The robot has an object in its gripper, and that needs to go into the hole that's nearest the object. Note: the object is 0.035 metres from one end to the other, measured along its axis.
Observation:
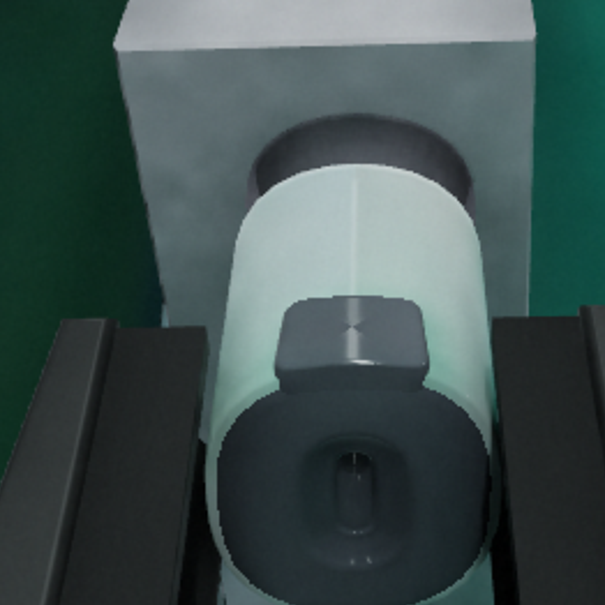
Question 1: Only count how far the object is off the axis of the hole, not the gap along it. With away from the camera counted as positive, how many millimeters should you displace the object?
4 mm
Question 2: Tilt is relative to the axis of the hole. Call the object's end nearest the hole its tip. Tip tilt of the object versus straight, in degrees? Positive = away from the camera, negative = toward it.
+8°
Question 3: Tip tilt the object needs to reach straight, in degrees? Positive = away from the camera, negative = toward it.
-8°
